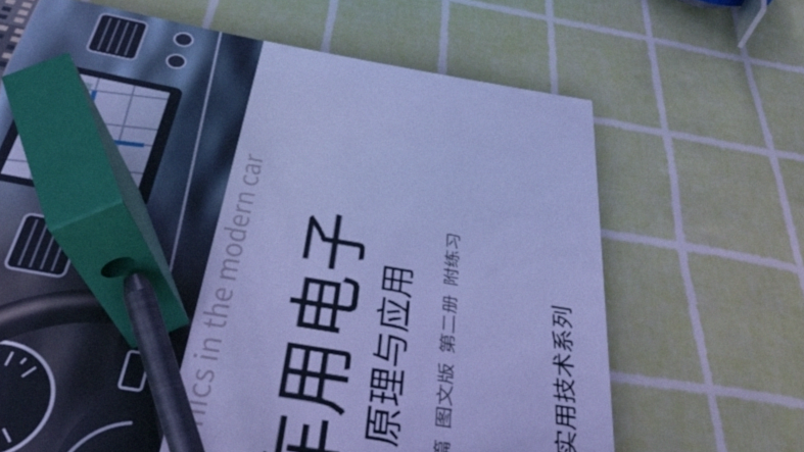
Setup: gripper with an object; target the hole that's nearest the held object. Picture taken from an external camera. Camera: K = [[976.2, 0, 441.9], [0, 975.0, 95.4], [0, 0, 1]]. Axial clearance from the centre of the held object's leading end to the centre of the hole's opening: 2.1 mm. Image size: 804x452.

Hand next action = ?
Swing the object's tail end 14° closer to the camera, pivoting on its leading end. Move the object 2.0 mm left and 2.1 mm closer to the camera. Then push it straight in.
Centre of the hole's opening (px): [118, 267]
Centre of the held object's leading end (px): [133, 277]
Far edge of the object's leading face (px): [134, 280]
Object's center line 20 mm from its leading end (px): [163, 373]
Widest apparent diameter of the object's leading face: 26 px
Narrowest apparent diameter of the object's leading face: 7 px
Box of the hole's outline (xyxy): [100, 256, 135, 277]
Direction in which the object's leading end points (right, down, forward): [-0.39, -0.86, 0.34]
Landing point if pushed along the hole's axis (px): [130, 268]
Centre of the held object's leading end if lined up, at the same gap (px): [121, 276]
